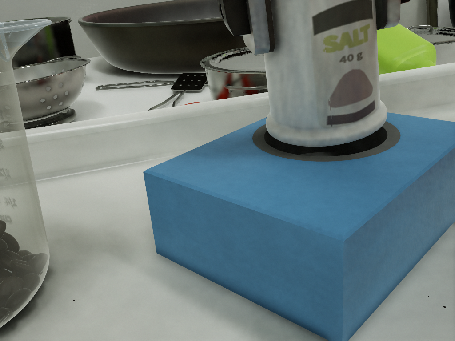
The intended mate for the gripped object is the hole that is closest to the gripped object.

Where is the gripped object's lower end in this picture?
(325, 121)

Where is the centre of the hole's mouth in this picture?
(324, 133)

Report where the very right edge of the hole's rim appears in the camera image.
(387, 132)

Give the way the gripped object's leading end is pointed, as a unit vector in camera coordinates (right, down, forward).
[0.17, 0.87, 0.47]

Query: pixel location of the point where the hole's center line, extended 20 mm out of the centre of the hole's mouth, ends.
(324, 82)

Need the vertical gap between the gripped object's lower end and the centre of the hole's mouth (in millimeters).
5

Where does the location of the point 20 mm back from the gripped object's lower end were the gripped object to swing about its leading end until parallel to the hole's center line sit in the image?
(325, 68)

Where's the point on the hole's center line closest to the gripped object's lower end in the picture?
(324, 120)

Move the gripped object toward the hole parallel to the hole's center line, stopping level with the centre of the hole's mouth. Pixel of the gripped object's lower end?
(325, 134)

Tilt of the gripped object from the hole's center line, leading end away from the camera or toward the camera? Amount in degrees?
5.7 deg away

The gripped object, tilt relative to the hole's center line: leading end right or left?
Right

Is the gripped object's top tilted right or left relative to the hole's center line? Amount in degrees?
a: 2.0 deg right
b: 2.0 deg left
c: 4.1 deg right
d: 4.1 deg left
d

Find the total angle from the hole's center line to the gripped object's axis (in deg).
7.0

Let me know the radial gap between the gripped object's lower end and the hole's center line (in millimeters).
1
